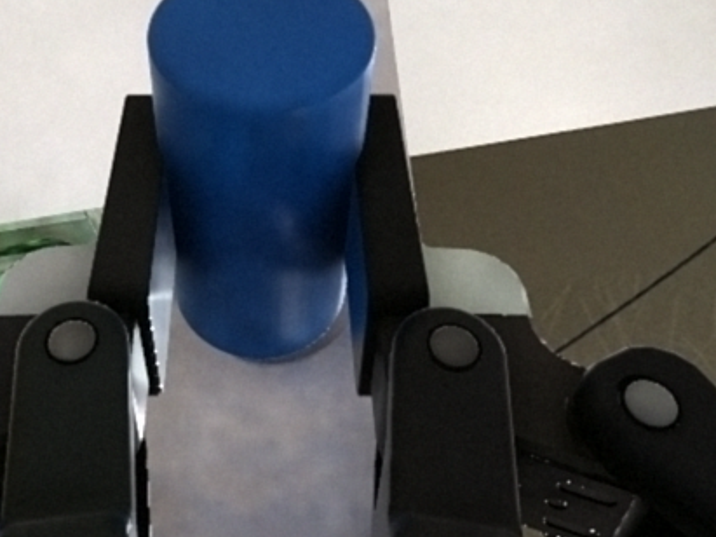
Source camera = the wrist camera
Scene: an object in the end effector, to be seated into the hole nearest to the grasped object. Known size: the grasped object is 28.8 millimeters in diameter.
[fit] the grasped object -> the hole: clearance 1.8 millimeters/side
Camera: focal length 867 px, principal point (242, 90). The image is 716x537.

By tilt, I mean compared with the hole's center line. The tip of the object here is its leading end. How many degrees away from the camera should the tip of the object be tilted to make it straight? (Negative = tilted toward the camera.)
-6°

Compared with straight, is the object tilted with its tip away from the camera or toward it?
It's tilted with its tip away from the camera.

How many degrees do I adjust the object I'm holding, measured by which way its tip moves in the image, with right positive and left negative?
10°

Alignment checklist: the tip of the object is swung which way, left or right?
left

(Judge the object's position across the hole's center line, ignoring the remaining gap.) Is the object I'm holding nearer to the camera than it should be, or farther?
It's nearer than it should be.

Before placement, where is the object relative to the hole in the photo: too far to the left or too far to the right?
It's too far to the left.
